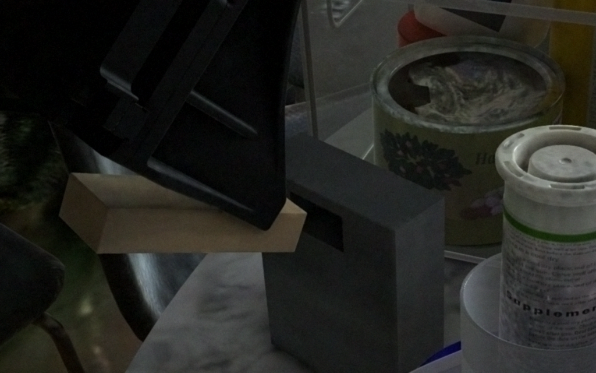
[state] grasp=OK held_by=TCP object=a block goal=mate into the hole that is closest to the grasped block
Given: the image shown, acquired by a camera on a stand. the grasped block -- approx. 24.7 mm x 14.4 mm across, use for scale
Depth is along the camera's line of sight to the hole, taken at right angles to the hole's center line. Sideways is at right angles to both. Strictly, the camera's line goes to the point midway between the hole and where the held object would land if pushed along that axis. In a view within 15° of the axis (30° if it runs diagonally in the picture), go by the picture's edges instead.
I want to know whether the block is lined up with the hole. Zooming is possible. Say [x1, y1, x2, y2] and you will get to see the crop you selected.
[50, 3, 420, 373]
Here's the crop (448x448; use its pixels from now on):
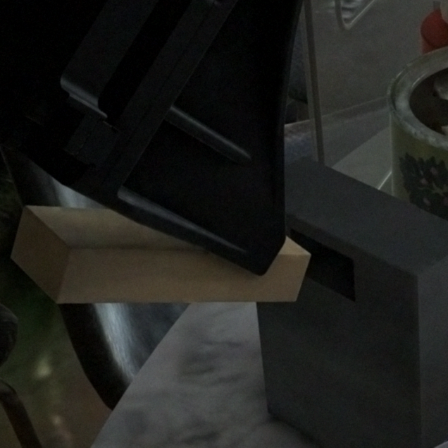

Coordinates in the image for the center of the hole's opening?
(322,264)

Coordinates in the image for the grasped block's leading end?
(277,258)

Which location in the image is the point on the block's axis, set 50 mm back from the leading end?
(126,255)

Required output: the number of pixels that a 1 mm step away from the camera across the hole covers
1.9

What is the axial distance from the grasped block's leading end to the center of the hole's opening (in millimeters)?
20.4 mm

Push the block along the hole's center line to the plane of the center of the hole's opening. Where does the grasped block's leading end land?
(328,226)

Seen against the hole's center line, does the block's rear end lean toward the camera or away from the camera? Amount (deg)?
toward, 13°

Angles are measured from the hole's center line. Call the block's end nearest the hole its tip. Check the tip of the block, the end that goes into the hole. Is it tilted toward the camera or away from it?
Away from it

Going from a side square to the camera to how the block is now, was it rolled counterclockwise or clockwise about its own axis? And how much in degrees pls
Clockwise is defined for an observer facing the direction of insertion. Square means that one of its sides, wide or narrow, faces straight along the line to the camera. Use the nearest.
clockwise, 25°

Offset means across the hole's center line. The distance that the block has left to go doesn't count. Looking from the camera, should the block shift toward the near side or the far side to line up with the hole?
Far side

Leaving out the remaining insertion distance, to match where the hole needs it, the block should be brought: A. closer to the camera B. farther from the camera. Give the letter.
B

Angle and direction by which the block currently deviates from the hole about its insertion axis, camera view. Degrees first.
3° clockwise

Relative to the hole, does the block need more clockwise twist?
No.

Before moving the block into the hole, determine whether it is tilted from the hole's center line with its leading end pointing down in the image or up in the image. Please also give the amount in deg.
down, 24°

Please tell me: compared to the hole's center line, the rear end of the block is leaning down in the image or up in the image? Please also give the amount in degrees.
up, 24°
